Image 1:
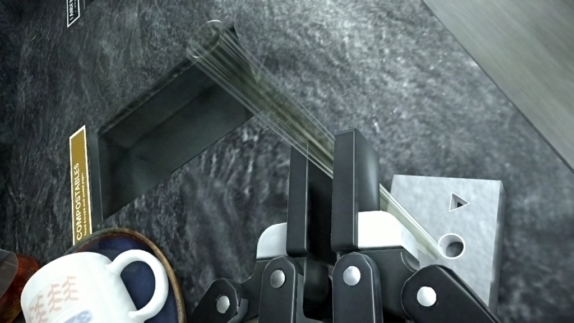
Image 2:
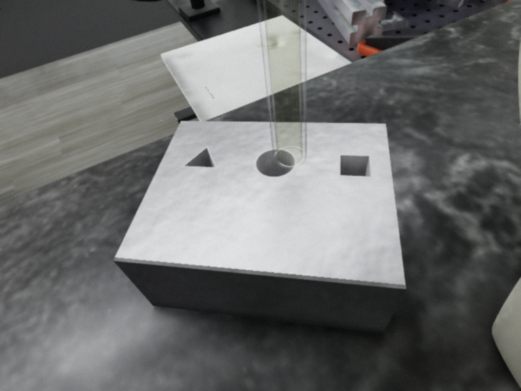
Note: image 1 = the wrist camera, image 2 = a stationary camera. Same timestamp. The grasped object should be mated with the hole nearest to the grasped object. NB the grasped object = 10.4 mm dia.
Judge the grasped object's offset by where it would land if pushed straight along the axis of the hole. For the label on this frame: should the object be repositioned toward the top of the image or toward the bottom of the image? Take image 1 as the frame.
Top

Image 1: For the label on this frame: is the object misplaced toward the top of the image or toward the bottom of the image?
Bottom

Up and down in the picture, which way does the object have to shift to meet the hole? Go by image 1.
Up

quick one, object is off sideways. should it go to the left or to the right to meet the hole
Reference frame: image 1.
to the right

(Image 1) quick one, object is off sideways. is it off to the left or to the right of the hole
to the left

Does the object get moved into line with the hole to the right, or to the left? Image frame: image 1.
right
